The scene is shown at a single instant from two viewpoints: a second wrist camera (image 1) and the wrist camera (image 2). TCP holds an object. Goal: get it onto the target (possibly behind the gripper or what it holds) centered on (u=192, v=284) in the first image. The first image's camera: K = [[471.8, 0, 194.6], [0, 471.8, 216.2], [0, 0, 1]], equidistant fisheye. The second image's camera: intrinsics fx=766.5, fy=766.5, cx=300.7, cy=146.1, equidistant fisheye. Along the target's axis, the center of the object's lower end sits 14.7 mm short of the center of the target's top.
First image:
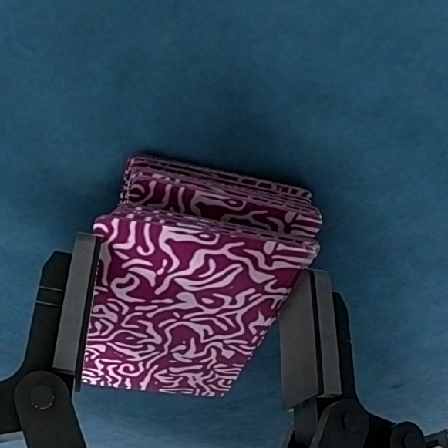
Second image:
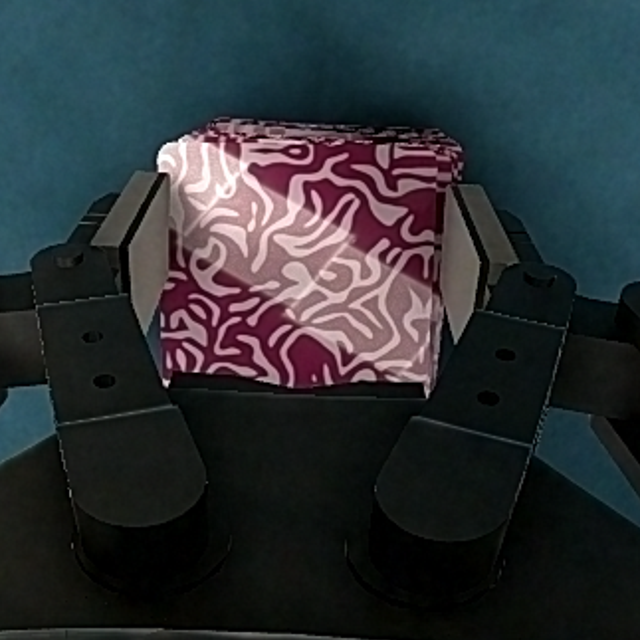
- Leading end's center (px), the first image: (183, 319)
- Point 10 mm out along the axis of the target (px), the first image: (191, 309)
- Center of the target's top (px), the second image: (320, 315)
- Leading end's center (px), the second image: (306, 340)
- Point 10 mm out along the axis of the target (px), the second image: (320, 333)
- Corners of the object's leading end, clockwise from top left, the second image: (180, 128), (458, 146), (418, 515), (172, 500)
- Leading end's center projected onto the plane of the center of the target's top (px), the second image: (308, 312)
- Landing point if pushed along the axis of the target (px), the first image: (184, 282)

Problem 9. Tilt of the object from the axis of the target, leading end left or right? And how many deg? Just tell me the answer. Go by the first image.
2° left

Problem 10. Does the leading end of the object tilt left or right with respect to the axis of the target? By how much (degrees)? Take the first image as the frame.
2° left

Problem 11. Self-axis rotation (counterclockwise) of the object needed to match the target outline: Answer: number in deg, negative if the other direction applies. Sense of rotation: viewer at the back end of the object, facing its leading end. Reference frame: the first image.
-1

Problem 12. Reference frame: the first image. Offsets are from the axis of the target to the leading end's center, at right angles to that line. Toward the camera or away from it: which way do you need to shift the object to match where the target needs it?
Away

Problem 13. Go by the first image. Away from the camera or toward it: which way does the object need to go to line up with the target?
away

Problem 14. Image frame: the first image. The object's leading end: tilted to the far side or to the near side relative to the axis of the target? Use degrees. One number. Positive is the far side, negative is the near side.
6

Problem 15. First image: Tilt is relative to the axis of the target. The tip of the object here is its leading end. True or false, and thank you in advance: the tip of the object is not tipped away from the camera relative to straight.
False

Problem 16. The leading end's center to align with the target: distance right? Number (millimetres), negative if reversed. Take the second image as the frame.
2.8

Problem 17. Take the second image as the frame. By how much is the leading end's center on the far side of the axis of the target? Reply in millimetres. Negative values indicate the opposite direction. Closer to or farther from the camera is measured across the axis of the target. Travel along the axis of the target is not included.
-0.6
